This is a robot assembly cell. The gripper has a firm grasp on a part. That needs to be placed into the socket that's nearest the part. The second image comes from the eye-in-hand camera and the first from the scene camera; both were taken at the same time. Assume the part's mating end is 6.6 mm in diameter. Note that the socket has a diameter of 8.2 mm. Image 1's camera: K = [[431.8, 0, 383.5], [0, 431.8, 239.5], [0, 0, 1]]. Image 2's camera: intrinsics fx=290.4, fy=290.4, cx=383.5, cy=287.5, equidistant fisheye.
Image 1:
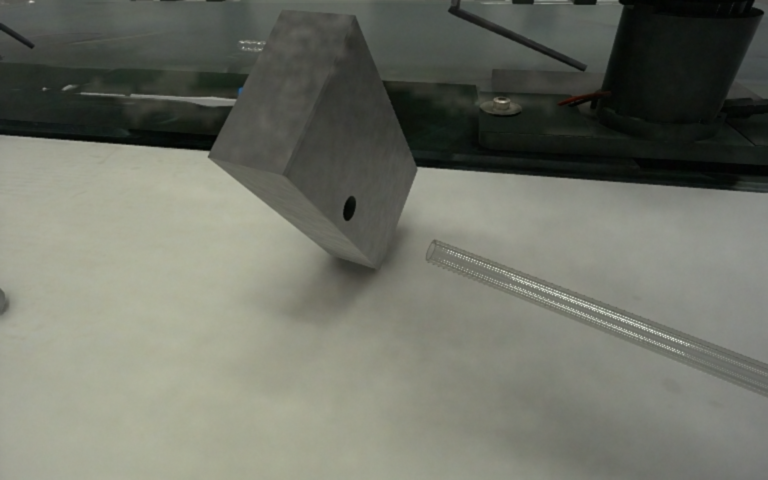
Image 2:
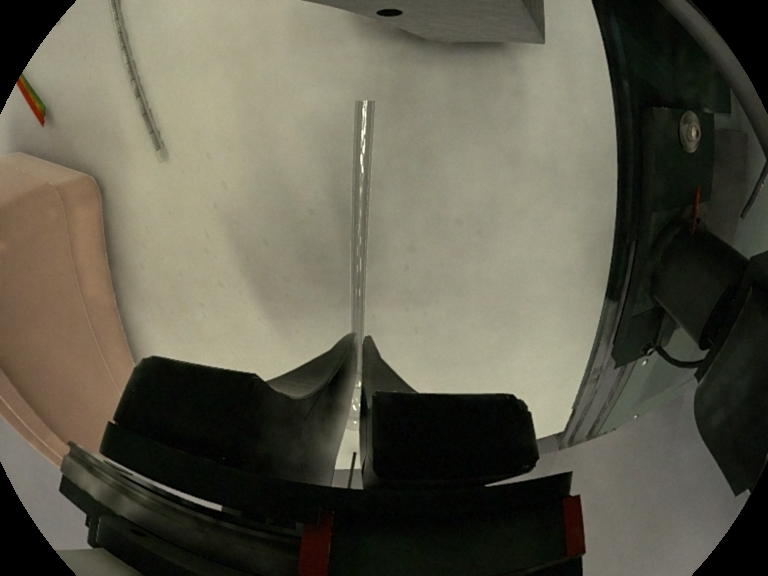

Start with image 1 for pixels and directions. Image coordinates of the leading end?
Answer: (430, 250)
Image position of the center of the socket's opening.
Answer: (349, 208)
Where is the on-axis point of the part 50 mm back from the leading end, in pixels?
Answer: (626, 326)
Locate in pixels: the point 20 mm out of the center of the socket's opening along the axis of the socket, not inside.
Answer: (408, 223)
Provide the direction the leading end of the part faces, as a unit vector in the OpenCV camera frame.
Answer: [-0.86, -0.34, 0.38]
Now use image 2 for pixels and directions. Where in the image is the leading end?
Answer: (365, 100)
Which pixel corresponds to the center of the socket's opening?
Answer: (389, 12)
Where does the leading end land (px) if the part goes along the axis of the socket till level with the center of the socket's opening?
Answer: (363, 14)
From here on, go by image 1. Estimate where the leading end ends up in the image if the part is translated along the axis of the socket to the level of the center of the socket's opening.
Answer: (336, 224)
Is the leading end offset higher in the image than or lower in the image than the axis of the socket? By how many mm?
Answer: lower, 5.7 mm
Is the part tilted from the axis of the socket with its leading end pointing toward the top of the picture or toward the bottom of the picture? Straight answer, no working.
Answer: up
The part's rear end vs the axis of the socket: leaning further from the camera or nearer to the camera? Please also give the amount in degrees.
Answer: nearer, 2°
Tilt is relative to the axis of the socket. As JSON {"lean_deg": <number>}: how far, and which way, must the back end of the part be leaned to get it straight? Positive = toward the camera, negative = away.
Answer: {"lean_deg": -2}
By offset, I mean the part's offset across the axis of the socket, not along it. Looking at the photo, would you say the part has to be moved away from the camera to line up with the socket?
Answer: Yes
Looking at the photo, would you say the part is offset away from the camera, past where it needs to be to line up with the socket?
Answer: No
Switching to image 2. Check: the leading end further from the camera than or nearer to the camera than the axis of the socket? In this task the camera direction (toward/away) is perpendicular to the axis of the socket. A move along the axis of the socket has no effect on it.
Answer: further
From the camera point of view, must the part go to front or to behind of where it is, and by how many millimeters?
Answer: To front, 1.3 mm
